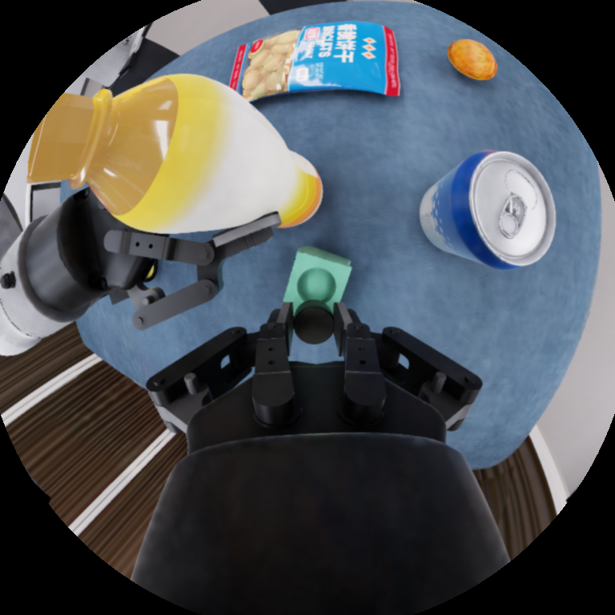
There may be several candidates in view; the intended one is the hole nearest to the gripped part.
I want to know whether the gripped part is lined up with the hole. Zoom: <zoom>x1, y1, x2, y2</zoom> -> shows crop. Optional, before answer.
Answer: <zoom>250, 250, 400, 400</zoom>
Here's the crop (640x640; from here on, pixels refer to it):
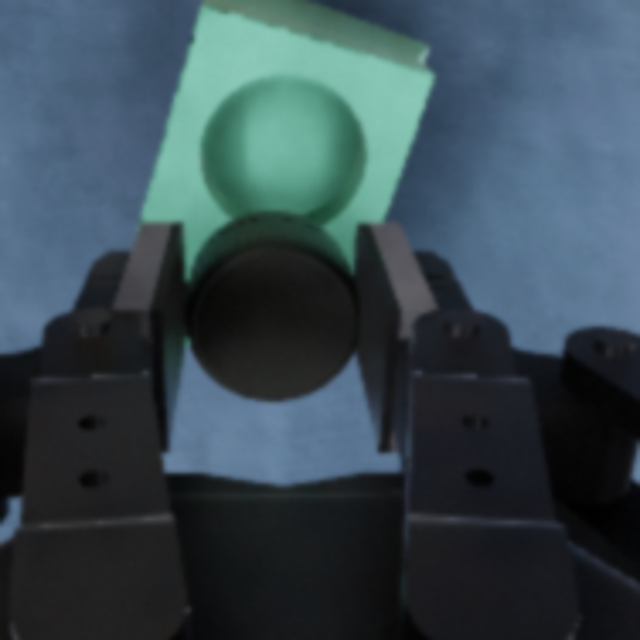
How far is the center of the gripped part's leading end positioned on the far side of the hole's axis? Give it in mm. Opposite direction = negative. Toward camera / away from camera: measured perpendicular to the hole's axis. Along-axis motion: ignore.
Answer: 19
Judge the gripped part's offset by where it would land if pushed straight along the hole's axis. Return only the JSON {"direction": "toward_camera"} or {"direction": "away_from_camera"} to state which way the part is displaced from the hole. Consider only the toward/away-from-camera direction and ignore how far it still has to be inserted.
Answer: {"direction": "away_from_camera"}
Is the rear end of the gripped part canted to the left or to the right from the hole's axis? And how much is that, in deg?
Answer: Right, 1°
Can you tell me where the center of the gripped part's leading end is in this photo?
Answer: (270, 287)
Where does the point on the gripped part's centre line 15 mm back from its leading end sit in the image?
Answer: (274, 323)
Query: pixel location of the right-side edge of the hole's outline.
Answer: (366, 148)
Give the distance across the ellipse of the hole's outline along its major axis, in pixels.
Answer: 167 px
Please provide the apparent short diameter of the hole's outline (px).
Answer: 159 px
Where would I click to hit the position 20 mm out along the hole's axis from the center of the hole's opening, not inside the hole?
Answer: (289, 189)
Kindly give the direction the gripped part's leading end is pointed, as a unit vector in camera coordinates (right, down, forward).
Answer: [-0.02, -0.35, 0.94]
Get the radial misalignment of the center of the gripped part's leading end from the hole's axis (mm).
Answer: 20 mm
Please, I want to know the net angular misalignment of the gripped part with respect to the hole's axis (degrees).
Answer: 1°
